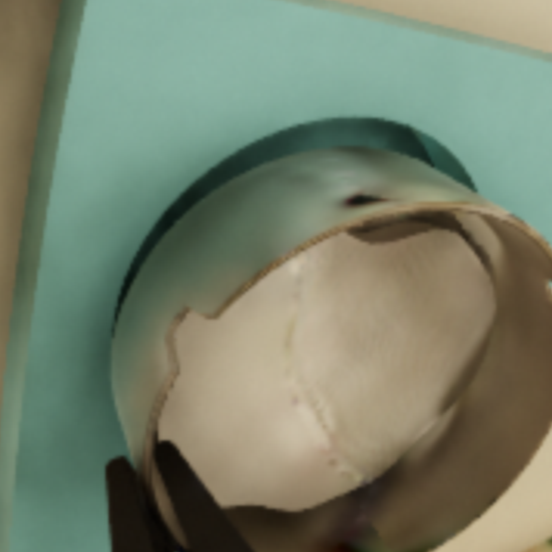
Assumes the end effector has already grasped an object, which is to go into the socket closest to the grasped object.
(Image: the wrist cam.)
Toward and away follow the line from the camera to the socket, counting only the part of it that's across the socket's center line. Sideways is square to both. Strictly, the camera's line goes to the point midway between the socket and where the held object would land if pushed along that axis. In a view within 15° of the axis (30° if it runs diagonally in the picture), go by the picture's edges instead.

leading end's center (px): x=316, y=340
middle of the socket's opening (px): x=318, y=313
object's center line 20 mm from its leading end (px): x=360, y=396
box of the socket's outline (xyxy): [114, 117, 486, 465]
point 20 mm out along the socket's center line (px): x=366, y=370
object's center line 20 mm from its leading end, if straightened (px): x=365, y=401
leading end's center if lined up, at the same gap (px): x=329, y=327
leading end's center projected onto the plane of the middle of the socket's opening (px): x=305, y=326
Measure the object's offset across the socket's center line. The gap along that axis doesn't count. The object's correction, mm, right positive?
4 mm
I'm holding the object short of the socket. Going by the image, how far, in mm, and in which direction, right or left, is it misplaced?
4 mm, left
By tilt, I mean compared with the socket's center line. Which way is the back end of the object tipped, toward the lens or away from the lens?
Toward the lens
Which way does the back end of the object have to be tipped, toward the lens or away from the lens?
Away from the lens
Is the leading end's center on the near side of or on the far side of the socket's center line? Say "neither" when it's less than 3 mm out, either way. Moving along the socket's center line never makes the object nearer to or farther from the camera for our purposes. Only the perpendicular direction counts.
neither
